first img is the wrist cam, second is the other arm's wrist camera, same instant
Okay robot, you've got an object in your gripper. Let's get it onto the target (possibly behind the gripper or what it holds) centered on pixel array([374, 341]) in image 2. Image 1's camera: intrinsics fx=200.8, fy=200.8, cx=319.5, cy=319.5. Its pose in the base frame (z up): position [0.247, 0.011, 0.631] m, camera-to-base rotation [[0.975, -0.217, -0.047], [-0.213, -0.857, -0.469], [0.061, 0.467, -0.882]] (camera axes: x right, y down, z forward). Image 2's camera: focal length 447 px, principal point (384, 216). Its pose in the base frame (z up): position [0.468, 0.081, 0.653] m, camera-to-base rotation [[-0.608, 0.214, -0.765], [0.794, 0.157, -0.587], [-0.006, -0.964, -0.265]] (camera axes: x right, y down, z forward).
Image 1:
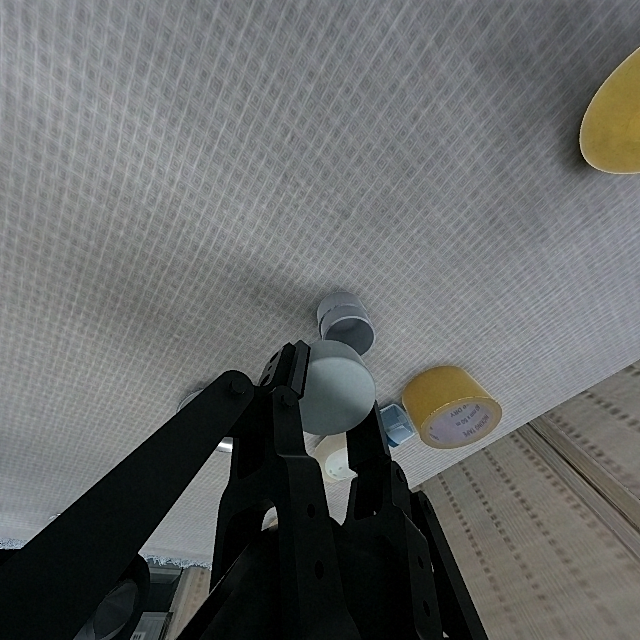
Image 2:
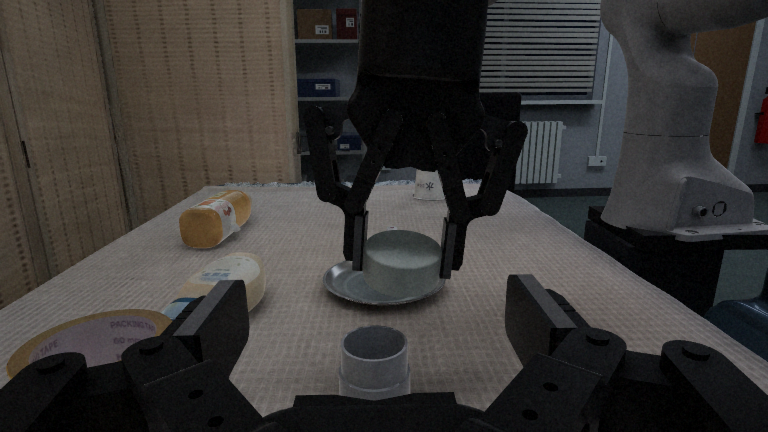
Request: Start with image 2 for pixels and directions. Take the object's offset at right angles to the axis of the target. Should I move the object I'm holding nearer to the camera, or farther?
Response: I should move it nearer.
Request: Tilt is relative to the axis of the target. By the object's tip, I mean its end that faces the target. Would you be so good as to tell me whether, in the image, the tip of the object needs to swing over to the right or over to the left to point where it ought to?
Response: It needs to swing 4° over to the right.
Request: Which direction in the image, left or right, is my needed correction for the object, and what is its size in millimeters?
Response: Left, 18 mm
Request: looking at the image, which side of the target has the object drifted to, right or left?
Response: right
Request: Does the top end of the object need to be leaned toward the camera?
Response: No
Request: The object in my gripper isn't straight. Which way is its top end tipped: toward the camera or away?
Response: Toward the camera.
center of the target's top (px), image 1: (349, 339)
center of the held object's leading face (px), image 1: (325, 376)
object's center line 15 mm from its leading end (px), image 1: (329, 391)
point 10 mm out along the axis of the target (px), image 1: (351, 346)
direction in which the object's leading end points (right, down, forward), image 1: [-0.12, -0.31, 0.94]
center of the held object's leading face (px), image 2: (400, 275)
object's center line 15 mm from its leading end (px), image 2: (402, 256)
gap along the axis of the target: 42 mm
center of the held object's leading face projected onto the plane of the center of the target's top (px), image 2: (400, 330)
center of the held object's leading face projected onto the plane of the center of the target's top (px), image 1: (321, 340)
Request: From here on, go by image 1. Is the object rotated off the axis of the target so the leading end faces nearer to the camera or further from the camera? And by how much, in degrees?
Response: 9 deg further
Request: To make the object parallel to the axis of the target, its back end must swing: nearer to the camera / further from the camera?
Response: further
